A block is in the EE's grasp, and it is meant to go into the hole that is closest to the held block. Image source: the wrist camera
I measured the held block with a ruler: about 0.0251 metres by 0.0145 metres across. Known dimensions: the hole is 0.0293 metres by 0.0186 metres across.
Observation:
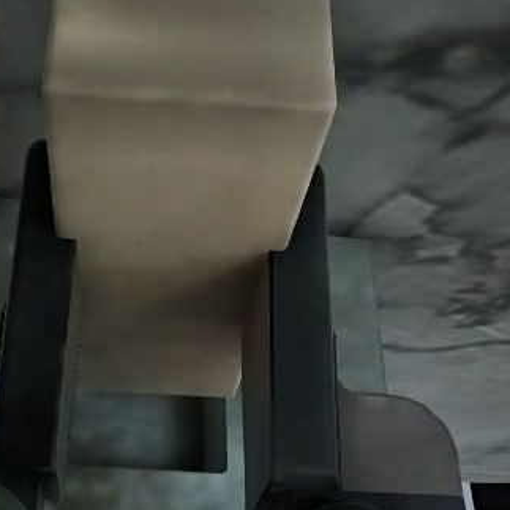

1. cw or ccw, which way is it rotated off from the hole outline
cw

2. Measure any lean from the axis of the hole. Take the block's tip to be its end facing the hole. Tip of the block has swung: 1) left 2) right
2

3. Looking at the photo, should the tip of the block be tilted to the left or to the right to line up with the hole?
To the left.

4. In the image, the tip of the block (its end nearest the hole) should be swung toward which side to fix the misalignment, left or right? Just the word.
left

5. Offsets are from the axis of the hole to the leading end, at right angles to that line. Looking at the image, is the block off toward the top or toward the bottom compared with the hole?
It's off toward the top of the image.

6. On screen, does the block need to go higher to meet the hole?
No

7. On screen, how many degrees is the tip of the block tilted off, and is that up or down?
3.3°, down

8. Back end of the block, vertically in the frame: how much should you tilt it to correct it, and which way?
3.3°, down

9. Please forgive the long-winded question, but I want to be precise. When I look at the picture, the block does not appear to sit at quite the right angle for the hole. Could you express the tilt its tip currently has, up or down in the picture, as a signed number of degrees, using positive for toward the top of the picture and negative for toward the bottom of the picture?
-3.3°

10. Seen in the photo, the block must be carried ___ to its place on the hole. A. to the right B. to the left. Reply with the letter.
B
